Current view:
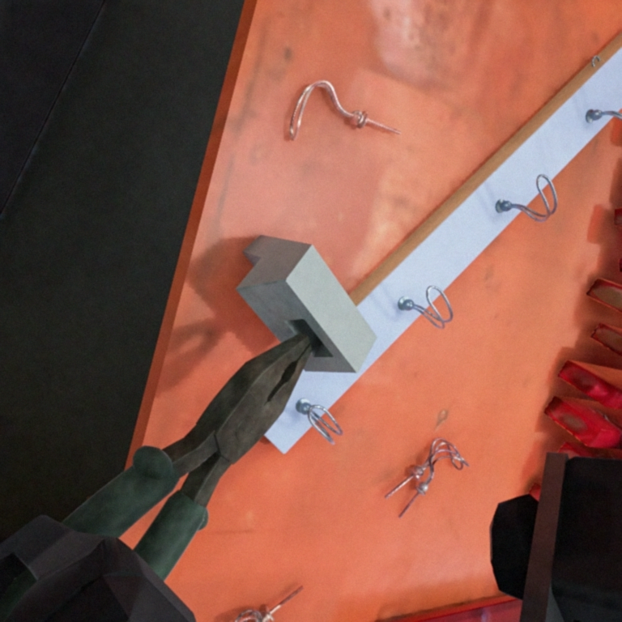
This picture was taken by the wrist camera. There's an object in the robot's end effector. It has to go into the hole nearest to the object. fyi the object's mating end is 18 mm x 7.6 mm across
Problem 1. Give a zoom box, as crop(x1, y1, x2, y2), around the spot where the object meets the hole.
crop(150, 260, 380, 490)
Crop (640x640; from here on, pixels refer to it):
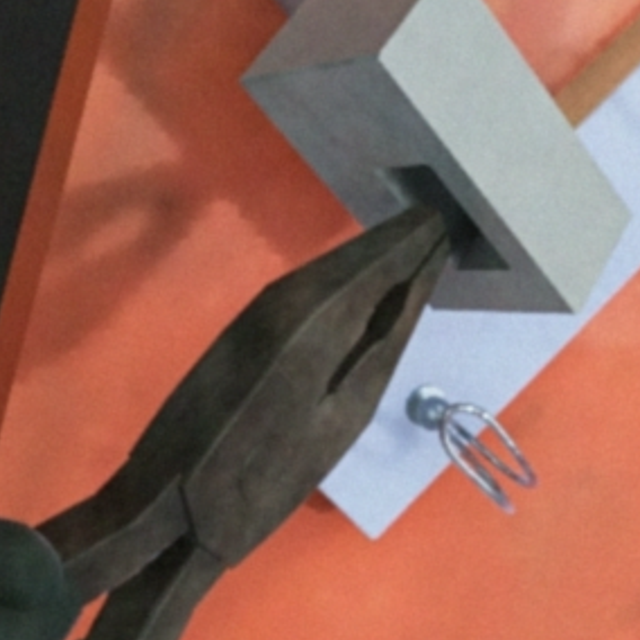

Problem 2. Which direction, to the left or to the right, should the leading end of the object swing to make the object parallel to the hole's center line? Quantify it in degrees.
8 deg left

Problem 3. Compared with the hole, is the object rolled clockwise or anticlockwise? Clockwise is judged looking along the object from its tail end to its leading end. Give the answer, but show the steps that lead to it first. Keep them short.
Across its leading end, its midline runs from (423, 221) to (449, 230)
Matched to the hole, that would run from (425, 225) to (446, 225)
So it's rolled about 21° clockwise
Final answer: clockwise

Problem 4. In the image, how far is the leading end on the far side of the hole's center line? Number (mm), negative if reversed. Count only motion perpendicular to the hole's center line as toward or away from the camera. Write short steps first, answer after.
Leading end at (436, 225), hole at (442, 219)
Gap along the axis ≈ 1.5 mm
Pushed straight in, it lands at (440, 218)
Its miss has a component of 0.4 px nearer to the camera
Scale that way ≈ 3.32 px/mm
Offset = 0.4 / 3.32 = 0.1 mm
Final answer: -0.1

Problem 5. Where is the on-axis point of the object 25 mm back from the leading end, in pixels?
(328, 346)

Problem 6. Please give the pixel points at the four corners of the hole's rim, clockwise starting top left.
(372, 168), (428, 163), (512, 270), (455, 270)

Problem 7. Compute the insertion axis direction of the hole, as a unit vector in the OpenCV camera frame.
[0.47, -0.70, 0.53]

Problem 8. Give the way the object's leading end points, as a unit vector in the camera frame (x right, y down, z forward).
[0.57, -0.62, 0.54]

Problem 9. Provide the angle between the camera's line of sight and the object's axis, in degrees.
60

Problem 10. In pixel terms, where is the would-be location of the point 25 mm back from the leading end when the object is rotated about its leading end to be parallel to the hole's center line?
(347, 362)
